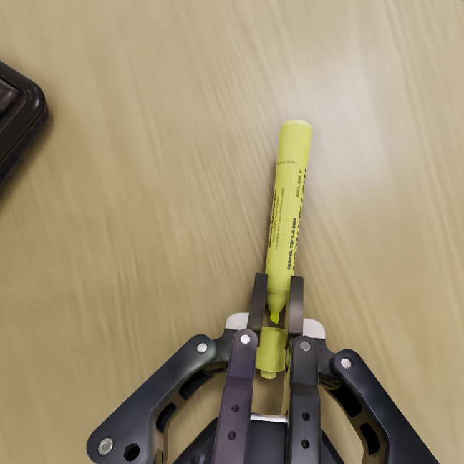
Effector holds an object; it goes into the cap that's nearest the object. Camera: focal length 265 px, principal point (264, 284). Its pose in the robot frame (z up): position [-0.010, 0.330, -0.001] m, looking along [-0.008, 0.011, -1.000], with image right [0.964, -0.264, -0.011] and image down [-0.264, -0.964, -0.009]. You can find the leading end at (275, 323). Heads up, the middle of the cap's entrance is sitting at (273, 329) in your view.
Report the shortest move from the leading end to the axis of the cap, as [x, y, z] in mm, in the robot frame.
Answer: [-0.7, 0.3, 3.3]
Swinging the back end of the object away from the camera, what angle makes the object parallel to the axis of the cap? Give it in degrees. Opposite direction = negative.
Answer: 8
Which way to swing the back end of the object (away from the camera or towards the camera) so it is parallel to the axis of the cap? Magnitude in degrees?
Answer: Away, 8 degrees
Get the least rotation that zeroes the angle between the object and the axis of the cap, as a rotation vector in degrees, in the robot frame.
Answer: [-7, 3, 0]
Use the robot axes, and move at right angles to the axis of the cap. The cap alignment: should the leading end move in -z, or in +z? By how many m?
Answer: Can't tell exactly from this view: somewhere between 0.001 m -z and 0.015 m +z. I'd look again from closer, or from another side.
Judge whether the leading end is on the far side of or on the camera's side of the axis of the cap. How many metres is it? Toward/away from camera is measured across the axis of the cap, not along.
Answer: Hard to tell from this view: somewhere between 0.001 m to the camera's side and 0.016 m to the far side. I'd look again from closer, or from another side.
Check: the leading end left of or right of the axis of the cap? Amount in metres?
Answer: Right, 0.001 m
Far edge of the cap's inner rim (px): (273, 327)
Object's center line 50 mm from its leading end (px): (284, 240)
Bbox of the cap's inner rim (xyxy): [262, 327, 284, 331]
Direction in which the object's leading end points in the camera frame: [-0.11, 0.99, 0.12]
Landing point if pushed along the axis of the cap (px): (274, 328)
